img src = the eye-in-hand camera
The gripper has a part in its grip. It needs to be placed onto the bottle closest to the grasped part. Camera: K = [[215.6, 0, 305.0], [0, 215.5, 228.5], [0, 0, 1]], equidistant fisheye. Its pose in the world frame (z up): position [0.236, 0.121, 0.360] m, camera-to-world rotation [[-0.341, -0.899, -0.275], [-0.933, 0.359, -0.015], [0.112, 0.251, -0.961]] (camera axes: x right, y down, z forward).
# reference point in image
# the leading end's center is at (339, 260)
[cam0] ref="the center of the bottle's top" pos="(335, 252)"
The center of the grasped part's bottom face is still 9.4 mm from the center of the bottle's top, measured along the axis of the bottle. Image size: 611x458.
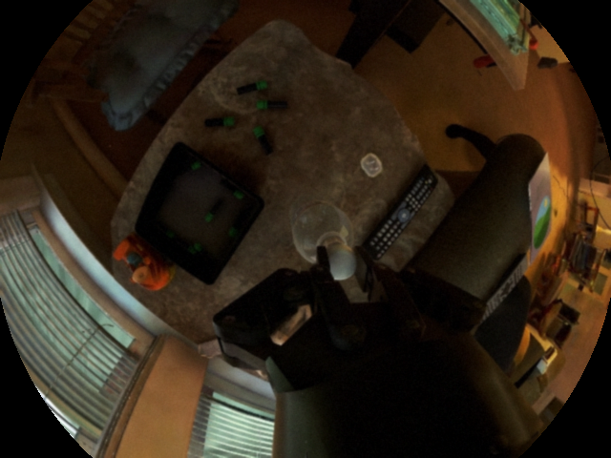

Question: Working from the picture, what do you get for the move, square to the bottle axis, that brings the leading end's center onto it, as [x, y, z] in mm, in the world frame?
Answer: [3.5, -0.5, 0.0]
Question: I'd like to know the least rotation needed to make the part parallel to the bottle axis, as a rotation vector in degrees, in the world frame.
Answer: [5, -4, 0]
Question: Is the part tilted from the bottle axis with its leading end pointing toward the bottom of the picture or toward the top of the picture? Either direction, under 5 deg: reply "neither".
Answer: neither
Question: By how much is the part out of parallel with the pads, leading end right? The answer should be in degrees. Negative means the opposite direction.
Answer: 0
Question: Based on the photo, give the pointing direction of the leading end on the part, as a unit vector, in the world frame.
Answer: [-0.07, -0.08, -0.99]
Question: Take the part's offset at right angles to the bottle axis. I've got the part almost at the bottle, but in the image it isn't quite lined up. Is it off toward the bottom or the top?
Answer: bottom
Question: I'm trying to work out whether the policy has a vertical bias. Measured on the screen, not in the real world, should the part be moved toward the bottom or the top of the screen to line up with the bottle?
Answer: Top
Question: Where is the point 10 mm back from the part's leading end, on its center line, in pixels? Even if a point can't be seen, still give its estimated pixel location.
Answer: (341, 264)
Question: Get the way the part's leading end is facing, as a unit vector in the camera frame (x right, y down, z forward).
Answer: [-0.01, -0.22, 0.98]
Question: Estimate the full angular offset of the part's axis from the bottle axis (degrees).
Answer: 6
